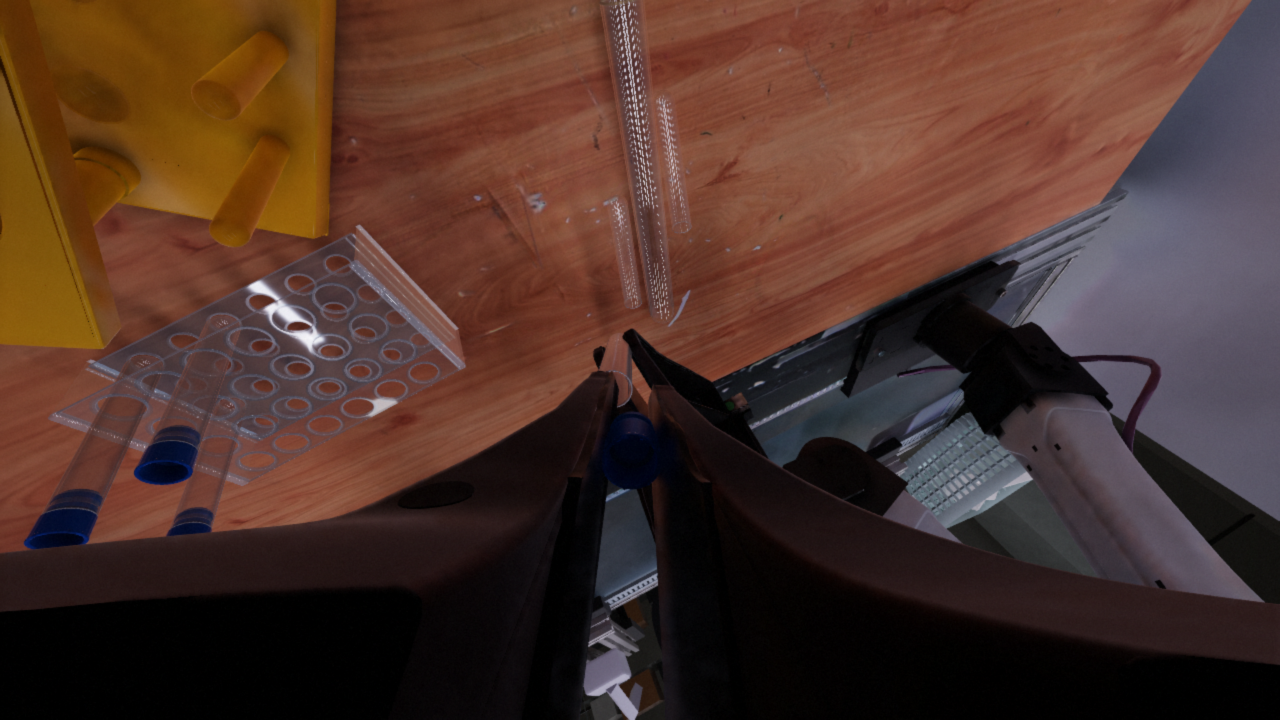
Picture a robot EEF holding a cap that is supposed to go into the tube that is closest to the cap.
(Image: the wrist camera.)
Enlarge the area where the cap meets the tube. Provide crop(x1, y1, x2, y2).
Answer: crop(580, 310, 710, 440)
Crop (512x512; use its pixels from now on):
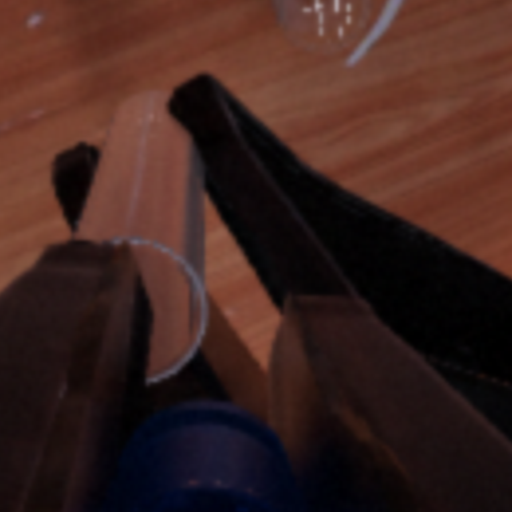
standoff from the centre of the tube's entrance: 25.4 mm
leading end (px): [204, 472]
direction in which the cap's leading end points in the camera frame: [-0.02, -0.24, 0.97]
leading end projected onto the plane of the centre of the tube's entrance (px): [204, 345]

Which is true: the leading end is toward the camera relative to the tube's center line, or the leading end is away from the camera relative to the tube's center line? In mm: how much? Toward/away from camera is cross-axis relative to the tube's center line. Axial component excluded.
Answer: away, 2.2 mm
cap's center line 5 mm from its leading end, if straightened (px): [204, 505]

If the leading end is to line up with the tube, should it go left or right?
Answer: left

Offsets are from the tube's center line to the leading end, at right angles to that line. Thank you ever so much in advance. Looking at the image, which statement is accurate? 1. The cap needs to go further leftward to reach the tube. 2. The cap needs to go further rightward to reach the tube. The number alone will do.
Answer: 1
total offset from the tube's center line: 6.5 mm
